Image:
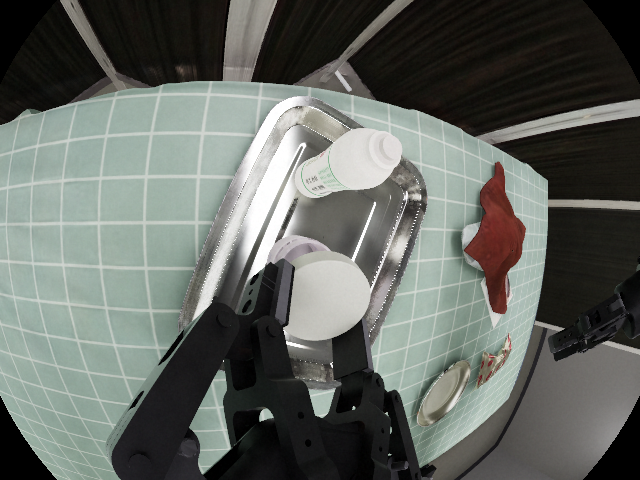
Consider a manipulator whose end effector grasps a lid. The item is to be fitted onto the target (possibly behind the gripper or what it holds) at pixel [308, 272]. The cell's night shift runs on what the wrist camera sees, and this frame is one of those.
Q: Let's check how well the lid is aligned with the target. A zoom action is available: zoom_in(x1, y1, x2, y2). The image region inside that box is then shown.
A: zoom_in(200, 200, 360, 360)
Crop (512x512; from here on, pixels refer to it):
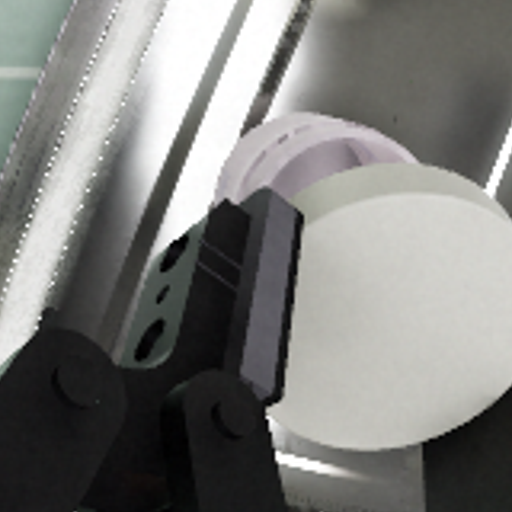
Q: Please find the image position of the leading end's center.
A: (382, 298)
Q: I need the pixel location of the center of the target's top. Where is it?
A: (346, 230)
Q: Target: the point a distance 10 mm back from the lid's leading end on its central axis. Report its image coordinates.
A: (394, 332)
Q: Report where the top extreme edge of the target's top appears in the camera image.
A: (346, 128)
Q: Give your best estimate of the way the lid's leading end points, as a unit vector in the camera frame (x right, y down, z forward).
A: [-0.21, -0.37, 0.90]
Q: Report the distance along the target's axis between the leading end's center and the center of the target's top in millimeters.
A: 39 mm
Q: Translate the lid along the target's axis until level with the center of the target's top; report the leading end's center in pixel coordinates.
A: (317, 249)
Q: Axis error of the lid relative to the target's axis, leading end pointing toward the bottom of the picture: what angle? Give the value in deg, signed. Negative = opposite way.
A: -17
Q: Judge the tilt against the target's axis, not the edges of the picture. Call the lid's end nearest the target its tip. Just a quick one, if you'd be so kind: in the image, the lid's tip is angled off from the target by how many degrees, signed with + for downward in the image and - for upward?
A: -17°
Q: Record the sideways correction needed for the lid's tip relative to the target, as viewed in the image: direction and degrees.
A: Left, 8°
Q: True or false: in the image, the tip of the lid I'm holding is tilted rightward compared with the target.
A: True
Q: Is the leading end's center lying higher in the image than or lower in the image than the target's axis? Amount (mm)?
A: 4 mm lower
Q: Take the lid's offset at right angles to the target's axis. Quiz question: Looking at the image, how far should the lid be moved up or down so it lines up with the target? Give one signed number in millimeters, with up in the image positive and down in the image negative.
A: +4 mm
